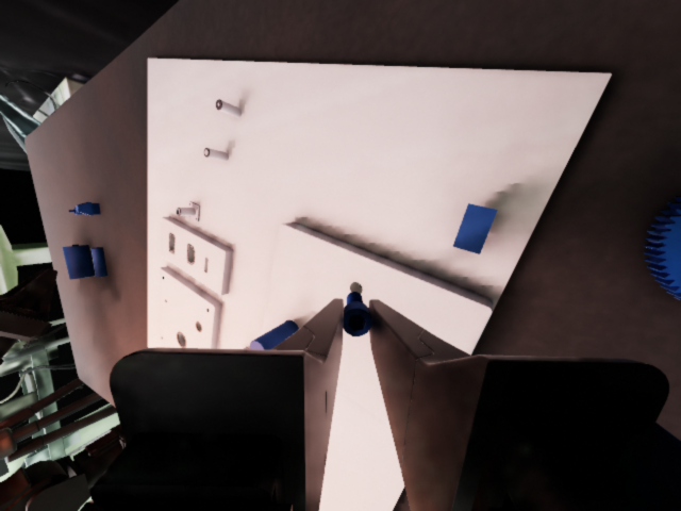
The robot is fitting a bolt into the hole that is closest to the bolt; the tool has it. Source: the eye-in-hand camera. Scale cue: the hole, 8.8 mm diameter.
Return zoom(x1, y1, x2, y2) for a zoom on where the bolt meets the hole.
zoom(310, 230, 450, 370)
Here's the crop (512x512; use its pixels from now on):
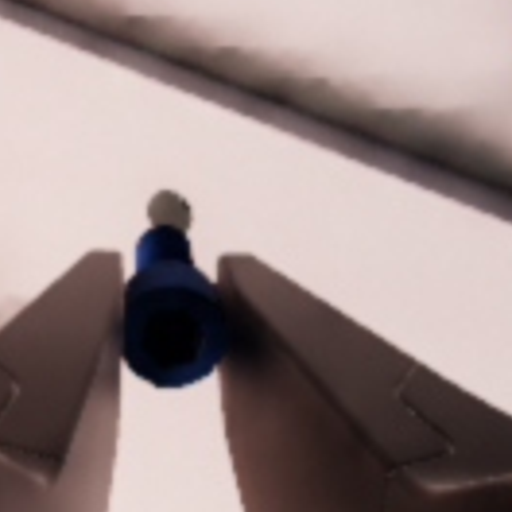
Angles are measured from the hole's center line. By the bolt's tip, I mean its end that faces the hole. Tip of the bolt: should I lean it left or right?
Right.
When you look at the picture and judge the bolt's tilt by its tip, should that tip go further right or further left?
The tip should go further right.
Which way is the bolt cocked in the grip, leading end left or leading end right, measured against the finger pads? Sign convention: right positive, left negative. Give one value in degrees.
1
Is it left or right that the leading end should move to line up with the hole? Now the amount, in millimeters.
14.1 mm left
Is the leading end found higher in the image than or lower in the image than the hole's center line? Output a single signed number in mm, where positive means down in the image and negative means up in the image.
-5.8
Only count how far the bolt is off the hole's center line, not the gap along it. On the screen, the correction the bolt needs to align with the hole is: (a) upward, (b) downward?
(b) downward
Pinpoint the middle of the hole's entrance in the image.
[169, 214]
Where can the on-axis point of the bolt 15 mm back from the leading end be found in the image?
[167, 291]
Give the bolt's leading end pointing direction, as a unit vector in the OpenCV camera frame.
[0.02, -0.18, 0.98]
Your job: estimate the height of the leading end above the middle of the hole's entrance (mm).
31.7
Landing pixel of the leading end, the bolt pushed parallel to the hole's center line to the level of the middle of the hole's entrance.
[242, 194]
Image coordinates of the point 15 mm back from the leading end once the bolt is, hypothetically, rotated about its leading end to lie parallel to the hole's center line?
[112, 285]
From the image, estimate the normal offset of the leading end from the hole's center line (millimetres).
15.2
